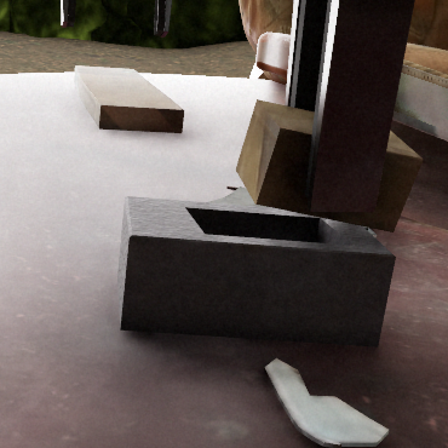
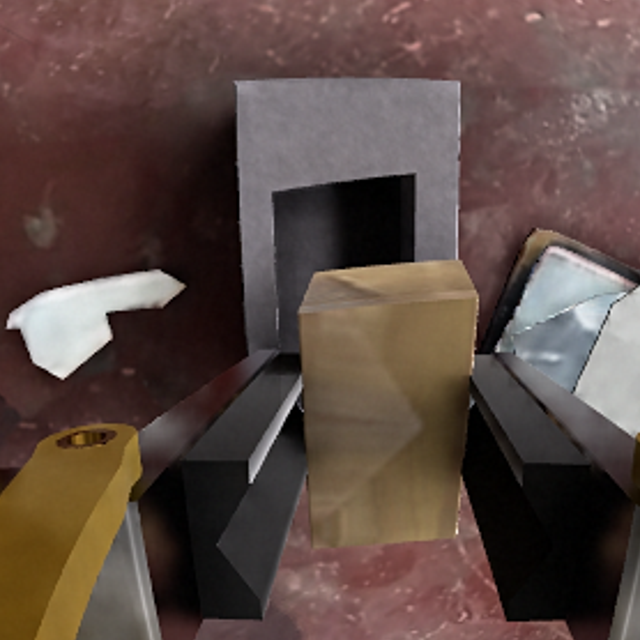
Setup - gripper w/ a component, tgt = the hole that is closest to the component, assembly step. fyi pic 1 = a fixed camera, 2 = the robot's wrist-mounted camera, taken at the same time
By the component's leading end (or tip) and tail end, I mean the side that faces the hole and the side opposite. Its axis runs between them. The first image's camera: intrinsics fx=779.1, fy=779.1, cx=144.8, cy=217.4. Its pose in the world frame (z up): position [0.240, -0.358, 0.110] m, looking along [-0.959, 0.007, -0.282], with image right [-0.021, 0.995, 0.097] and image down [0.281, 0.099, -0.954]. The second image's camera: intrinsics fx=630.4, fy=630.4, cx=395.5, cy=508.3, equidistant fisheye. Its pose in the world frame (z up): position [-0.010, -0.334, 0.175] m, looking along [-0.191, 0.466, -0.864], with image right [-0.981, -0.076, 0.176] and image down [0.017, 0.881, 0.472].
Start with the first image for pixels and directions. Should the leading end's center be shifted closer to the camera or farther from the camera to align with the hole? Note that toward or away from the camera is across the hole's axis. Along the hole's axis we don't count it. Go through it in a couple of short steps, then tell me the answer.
Leading end at (311, 200), hole at (266, 225)
Gap along the axis ≈ 8.7 mm
Pushed straight in, it lands at (307, 223)
Its miss has a component of 8.7 px farther from the camera
Scale that way ≈ 0.74 px/mm
Offset = 8.7 / 0.74 = 11.8 mm
So: closer

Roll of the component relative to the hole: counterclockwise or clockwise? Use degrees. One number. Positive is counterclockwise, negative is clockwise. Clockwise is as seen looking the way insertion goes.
-1

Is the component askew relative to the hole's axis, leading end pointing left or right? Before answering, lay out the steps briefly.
Leading end at (311, 200)
10 mm back along its center line: (320, 175)
If it were straight, that would be at (315, 173)
The difference has a component of 4.6 px right
At about 2.85 px/mm, that's 4.6 / 2.85 = 1.6 mm
Its tail end leans asin(1.6 / 10) = 9° that way, so its leading end points left
So: left

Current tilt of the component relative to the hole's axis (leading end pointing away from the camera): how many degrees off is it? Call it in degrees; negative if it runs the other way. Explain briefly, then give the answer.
Leading end at (311, 200)
10 mm back along its center line: (320, 175)
If it were straight, that would be at (315, 173)
The difference has a component of 0.7 px closer to the camera
At about 0.57 px/mm, that's 0.7 / 0.57 = 1.2 mm
Its tail end leans asin(1.2 / 10) = 7° that way, so its leading end points farther from the camera
So: 7
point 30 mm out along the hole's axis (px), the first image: (278, 142)
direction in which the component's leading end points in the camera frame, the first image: [-0.23, 0.88, 0.42]
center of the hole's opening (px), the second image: (346, 294)
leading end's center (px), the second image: (385, 374)
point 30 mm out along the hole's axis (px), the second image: (363, 319)
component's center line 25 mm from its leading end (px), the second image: (385, 427)
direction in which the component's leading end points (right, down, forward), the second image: [-0.02, -0.58, 0.81]
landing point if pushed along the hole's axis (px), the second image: (379, 364)
